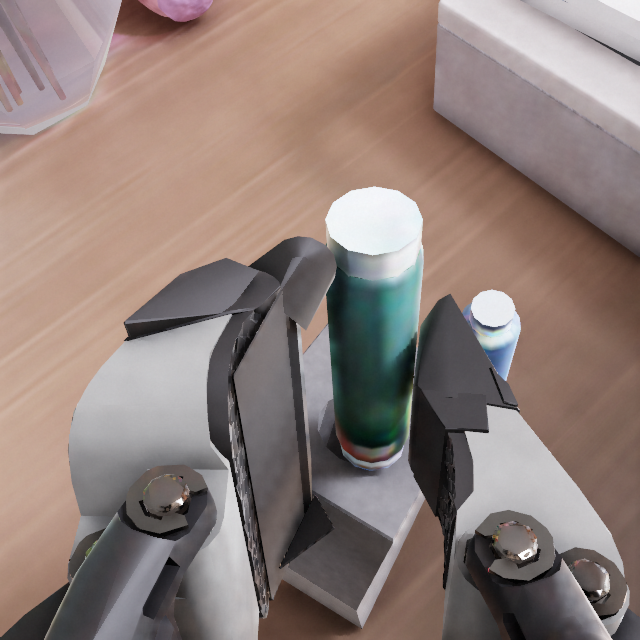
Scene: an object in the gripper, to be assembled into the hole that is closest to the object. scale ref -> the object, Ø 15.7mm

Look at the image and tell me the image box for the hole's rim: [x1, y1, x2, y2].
[318, 393, 401, 465]
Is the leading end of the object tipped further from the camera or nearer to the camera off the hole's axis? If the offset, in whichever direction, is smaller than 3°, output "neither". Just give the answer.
further
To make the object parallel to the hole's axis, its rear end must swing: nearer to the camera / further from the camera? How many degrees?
further, 8°
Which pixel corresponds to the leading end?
(372, 441)
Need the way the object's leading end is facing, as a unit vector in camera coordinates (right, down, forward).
[0.05, 0.62, 0.79]
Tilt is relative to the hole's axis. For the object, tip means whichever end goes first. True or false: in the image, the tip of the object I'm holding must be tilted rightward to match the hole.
False
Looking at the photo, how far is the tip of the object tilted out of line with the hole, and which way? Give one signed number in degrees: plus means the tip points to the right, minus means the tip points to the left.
10°
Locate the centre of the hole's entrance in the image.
(360, 428)
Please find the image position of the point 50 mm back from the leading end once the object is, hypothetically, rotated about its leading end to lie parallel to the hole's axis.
(436, 281)
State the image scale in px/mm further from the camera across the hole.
3.6
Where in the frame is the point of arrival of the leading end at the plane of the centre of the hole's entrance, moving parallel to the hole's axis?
(369, 448)
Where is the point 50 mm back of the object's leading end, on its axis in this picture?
(373, 294)
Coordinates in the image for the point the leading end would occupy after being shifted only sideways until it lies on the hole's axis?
(363, 420)
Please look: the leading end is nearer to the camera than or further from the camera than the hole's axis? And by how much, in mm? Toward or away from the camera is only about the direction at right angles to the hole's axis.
nearer, 4.4 mm
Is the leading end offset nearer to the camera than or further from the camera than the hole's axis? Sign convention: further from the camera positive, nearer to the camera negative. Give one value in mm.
-4.4
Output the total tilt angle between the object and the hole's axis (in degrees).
13°
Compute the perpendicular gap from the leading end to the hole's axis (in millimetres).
5.6 mm
